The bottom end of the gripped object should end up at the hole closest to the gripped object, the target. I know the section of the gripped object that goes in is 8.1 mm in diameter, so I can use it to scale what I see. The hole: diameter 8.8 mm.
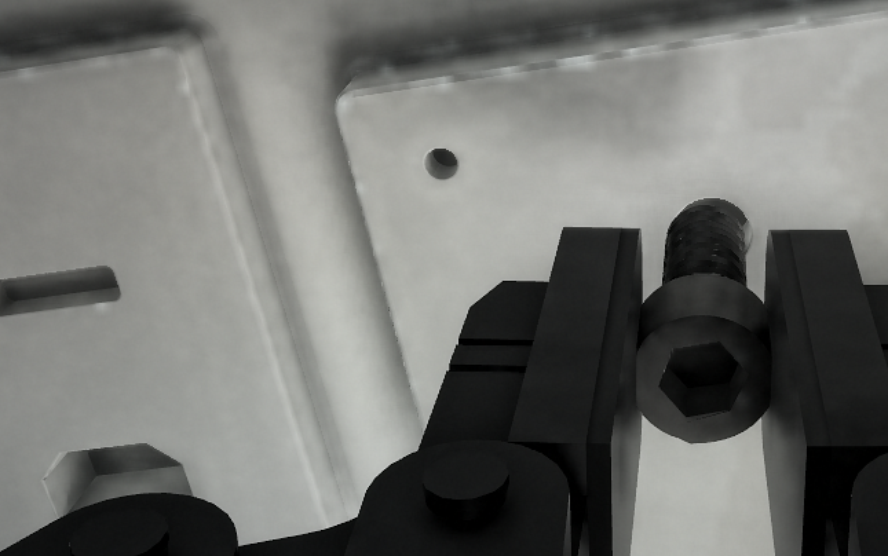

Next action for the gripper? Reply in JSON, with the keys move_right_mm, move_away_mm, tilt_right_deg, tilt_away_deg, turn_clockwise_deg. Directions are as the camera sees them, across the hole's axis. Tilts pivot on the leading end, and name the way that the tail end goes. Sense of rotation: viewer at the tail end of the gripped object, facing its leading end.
{"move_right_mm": 0.7, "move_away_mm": 5.7, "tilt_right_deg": -1, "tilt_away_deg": -1, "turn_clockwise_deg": 0}

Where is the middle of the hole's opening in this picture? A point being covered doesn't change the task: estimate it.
x=711, y=235

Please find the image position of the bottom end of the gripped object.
x=705, y=240

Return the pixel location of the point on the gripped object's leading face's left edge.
x=665, y=237

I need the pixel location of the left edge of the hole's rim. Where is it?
x=672, y=232

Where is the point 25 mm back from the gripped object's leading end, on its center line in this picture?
x=702, y=361

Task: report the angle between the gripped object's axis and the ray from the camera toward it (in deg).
25.0°

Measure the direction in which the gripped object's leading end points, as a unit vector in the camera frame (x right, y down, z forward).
[0.02, -0.39, 0.92]

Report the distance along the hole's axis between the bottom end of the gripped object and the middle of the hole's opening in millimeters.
14.2 mm

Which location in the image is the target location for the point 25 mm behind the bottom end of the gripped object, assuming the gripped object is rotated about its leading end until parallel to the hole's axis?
x=695, y=357

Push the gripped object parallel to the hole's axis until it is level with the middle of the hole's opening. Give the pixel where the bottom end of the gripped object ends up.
x=709, y=188

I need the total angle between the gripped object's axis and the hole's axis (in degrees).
1.7°
